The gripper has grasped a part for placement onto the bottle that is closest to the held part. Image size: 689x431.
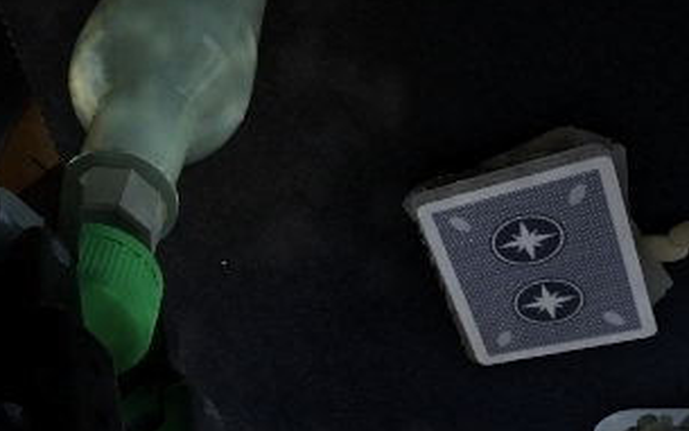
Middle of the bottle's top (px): [102, 243]
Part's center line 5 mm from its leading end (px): [89, 294]
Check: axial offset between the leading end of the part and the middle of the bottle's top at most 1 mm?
No
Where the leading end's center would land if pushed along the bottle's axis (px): [106, 245]
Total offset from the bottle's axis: 1 mm
